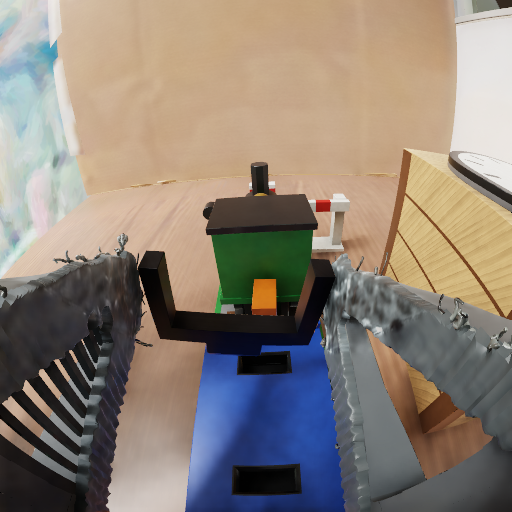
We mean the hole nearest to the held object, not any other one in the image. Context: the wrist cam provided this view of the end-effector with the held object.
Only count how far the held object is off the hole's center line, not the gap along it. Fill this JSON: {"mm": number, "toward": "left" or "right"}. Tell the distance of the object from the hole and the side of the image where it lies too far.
{"mm": 11.4, "toward": "left"}
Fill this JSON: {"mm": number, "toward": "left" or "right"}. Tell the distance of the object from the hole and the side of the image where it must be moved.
{"mm": 11.4, "toward": "right"}
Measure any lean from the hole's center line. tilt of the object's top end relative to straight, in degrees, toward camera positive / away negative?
+4°
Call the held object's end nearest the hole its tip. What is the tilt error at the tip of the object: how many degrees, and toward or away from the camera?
4° away from the camera
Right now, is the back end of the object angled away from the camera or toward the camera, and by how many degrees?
Toward the camera, 4 degrees
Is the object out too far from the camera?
No
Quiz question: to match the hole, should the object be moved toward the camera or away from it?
Away from it
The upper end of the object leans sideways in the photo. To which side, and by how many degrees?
Right, 8°
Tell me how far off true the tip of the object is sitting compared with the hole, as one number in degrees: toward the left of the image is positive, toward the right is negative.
8°
